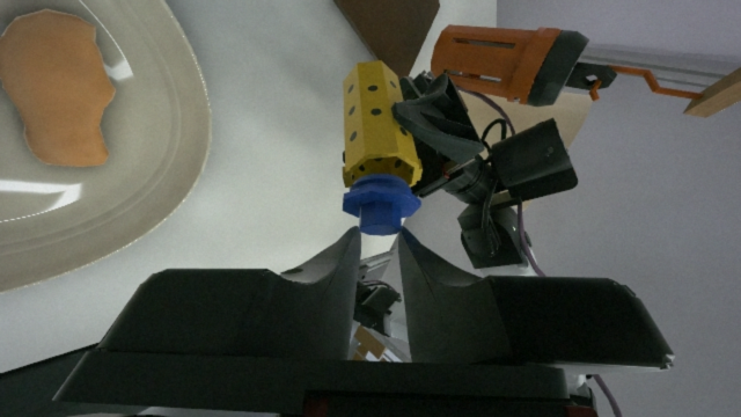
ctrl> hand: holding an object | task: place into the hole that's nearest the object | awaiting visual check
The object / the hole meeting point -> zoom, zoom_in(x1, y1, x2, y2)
zoom_in(330, 120, 450, 240)
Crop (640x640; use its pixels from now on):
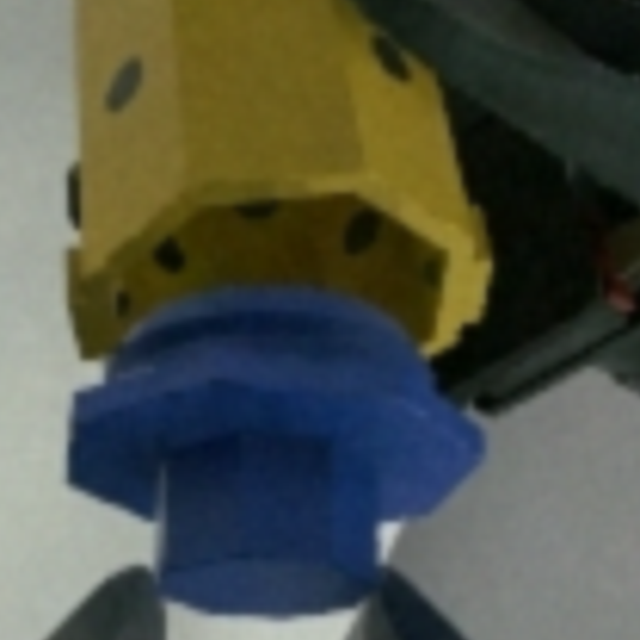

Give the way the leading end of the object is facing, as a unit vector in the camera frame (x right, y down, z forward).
[0.03, -0.93, 0.36]

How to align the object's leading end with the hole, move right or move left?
Right

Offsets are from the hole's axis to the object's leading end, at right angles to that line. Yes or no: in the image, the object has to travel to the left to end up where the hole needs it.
No

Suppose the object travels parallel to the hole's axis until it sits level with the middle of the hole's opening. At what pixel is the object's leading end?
(262, 316)

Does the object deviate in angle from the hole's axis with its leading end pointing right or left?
Right

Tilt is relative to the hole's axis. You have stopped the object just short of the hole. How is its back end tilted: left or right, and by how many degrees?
Left, 7°

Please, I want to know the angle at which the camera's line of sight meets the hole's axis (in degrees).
53

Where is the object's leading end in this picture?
(267, 356)

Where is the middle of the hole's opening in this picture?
(279, 314)

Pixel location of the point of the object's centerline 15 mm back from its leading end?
(265, 474)

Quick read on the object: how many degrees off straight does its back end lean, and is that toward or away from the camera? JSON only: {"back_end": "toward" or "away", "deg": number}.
{"back_end": "away", "deg": 9}

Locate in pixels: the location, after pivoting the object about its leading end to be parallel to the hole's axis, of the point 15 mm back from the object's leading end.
(280, 464)

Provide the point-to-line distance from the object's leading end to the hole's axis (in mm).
2.0

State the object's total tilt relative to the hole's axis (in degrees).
11
